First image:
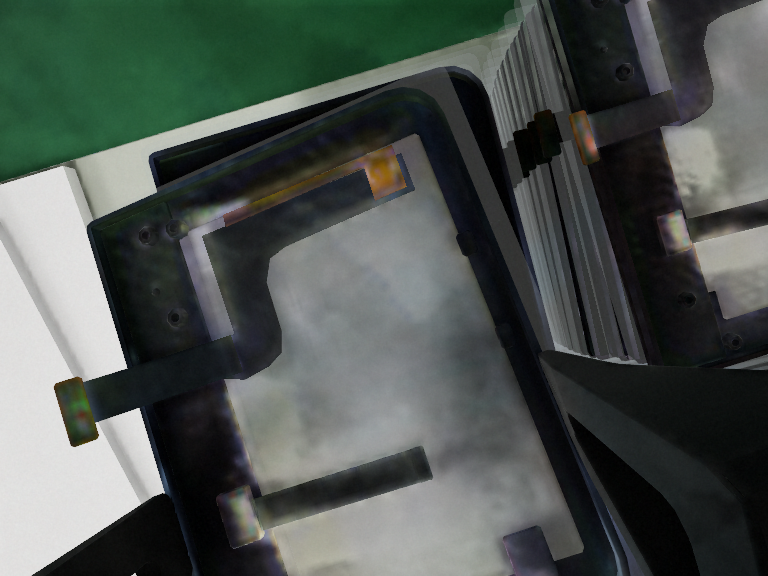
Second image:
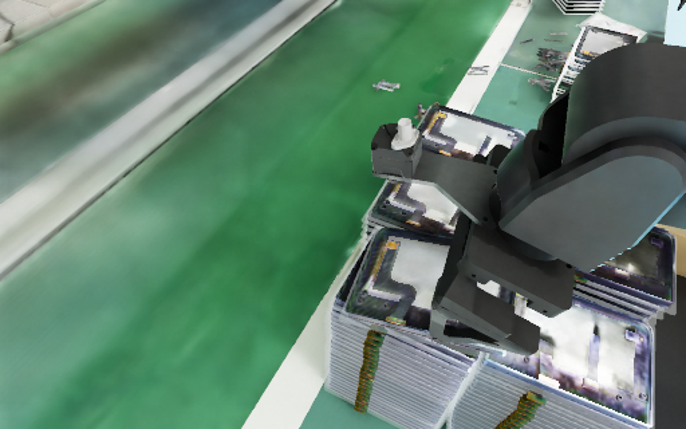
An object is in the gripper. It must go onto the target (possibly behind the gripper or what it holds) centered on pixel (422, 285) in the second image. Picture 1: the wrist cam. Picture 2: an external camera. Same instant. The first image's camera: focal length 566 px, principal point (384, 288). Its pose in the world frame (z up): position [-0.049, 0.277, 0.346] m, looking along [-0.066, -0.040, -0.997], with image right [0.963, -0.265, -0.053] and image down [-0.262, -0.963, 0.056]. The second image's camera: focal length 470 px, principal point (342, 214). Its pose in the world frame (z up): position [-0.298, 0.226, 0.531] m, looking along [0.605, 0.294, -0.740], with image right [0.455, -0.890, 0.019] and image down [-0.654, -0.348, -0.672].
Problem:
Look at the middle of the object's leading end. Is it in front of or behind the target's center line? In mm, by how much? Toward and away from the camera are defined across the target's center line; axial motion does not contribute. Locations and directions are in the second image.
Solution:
in front, 10 mm

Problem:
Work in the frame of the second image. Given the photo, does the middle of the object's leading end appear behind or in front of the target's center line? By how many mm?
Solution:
in front, 10 mm

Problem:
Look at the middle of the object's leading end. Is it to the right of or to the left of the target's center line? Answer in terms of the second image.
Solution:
right

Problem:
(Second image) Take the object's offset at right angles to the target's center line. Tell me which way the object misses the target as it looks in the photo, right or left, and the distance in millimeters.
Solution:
Right, 10 millimeters

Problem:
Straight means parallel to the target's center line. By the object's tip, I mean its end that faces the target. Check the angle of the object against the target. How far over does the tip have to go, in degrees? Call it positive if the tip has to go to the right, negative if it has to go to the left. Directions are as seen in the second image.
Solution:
-10°

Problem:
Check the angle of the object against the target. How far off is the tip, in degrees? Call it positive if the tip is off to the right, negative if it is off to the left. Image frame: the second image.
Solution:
+10°

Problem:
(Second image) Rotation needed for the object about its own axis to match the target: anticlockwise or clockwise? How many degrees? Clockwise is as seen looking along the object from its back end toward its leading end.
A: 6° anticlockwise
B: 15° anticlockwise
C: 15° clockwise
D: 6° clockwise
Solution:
D
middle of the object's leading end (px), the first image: (343, 391)
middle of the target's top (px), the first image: (370, 328)
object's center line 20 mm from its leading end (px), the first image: (319, 401)
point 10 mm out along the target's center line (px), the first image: (366, 333)
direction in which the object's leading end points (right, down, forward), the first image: [0.17, 0.09, 0.98]
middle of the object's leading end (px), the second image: (434, 286)
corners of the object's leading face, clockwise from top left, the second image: (377, 226), (528, 252), (511, 366), (337, 320)
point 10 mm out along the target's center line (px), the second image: (424, 278)
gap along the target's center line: 18 mm
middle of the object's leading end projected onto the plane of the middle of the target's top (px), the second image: (431, 298)
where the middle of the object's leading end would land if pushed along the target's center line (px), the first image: (351, 375)

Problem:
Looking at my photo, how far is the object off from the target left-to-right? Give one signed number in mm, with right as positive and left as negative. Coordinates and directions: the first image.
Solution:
-5 mm
